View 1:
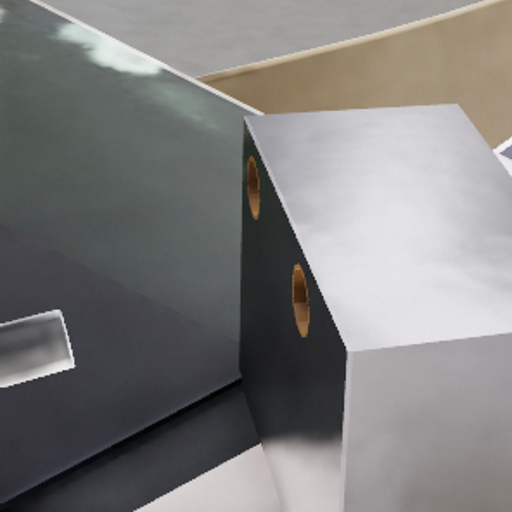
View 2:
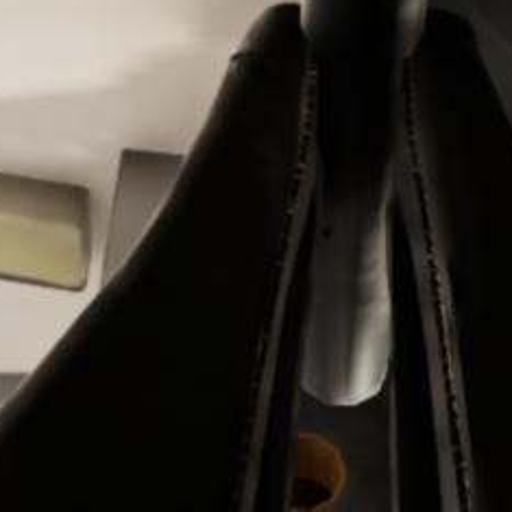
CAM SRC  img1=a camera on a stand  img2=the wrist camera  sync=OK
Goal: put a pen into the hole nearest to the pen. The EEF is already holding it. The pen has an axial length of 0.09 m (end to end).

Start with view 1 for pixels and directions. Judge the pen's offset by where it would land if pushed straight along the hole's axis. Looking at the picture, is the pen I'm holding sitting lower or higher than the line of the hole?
lower
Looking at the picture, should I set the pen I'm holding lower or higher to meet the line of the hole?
higher
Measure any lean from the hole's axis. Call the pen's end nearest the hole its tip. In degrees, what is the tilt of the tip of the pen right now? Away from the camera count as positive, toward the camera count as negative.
-6°
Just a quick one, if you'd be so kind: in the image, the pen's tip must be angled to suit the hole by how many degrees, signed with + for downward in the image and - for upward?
+10°
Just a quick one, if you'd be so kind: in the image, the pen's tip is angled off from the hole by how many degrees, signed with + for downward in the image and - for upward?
-10°
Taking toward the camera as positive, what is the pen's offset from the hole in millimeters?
-6.2 mm
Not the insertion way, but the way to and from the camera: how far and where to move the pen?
6.2 mm closer to the camera
